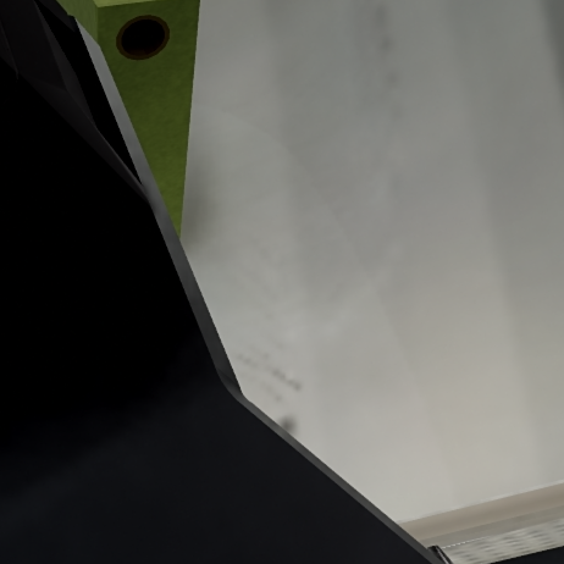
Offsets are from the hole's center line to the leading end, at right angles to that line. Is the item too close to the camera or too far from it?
Too far
